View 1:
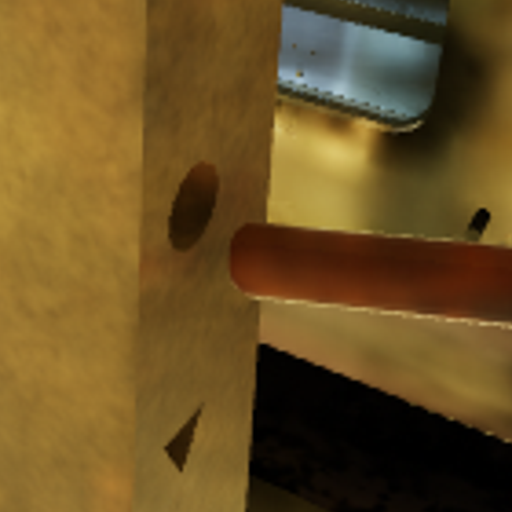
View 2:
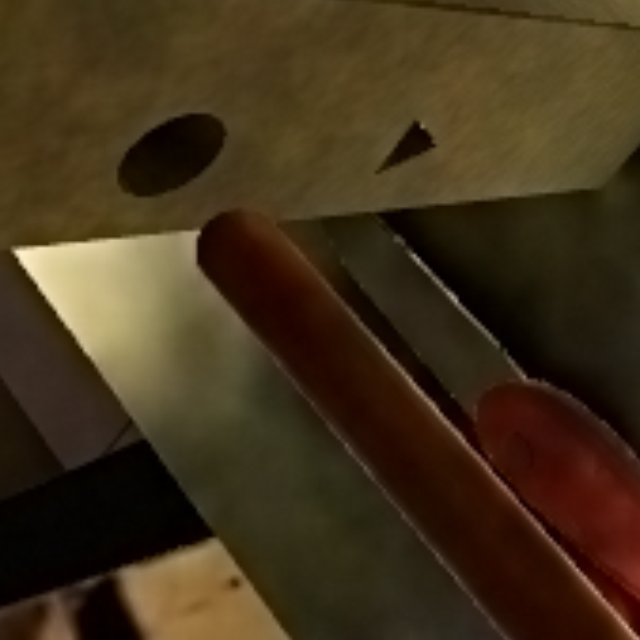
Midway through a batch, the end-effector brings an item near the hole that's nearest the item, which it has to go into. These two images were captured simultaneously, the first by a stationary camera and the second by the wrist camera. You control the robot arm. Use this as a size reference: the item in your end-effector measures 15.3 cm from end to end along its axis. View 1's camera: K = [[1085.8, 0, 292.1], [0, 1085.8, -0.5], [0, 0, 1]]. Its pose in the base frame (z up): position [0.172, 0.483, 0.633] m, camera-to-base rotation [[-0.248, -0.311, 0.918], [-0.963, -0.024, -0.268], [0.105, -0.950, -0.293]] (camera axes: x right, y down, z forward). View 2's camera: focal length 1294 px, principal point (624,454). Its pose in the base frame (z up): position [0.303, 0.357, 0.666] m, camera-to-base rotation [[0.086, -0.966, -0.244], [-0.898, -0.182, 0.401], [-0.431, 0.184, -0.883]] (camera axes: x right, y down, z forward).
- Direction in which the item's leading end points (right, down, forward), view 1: [-0.95, -0.02, 0.30]
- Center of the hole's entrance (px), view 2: (172,156)
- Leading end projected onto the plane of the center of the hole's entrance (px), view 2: (181,175)
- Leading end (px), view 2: (227,235)
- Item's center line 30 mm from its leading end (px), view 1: (477,279)
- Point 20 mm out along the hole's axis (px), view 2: (287,306)
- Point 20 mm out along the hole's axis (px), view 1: (333,255)
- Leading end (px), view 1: (237,256)
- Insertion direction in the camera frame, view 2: [-0.62, -0.78, 0.14]
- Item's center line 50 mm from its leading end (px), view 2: (519,584)
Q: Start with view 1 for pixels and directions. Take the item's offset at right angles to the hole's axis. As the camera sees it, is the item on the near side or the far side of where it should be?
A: the near side
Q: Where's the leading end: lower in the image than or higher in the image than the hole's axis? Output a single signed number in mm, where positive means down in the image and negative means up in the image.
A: 4
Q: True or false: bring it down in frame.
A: False
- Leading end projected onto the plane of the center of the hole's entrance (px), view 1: (181,236)
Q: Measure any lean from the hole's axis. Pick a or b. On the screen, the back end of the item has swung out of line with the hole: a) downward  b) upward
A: b
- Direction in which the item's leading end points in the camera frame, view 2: [-0.63, -0.69, 0.36]
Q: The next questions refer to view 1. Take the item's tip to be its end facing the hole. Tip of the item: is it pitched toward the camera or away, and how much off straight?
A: Toward, 3°
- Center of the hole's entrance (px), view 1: (194,206)
